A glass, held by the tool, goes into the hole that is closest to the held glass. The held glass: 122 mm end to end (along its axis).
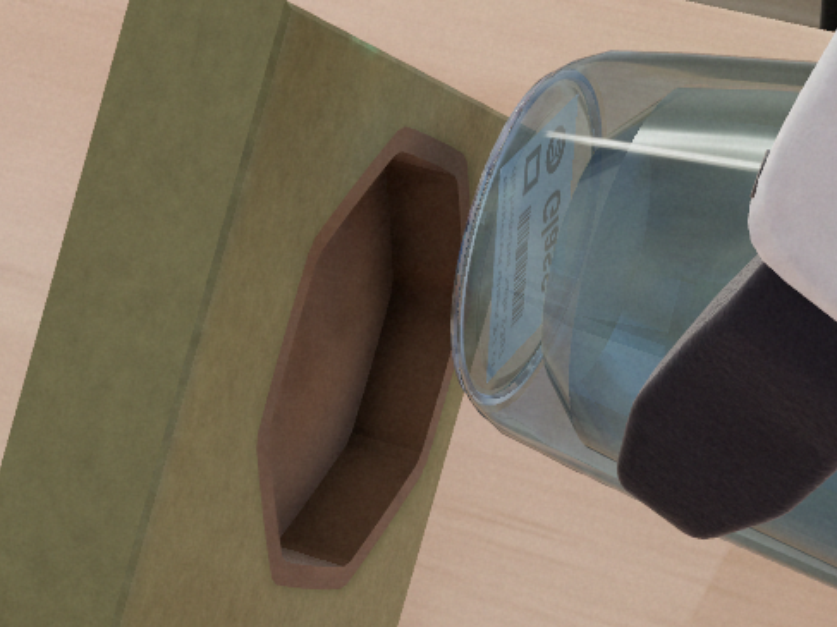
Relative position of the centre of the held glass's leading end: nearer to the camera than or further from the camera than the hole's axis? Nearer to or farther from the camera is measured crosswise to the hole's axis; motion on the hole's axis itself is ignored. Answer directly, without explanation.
further
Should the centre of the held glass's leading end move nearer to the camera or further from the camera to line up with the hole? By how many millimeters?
nearer, 11 mm
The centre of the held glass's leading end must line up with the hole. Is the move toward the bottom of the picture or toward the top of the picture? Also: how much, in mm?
down, 22 mm
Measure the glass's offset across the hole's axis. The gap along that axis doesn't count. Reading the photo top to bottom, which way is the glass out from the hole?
Toward the top
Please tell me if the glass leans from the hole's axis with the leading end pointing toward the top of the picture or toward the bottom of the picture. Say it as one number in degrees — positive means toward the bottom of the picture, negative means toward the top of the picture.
0
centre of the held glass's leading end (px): (522, 236)
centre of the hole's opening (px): (371, 364)
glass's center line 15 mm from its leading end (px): (624, 263)
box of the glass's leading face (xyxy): [446, 63, 591, 405]
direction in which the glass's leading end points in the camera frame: [-0.88, -0.28, 0.39]
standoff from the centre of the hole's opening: 12 mm
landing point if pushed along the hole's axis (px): (442, 215)
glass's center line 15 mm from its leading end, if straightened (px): (624, 263)
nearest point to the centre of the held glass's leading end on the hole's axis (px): (452, 387)
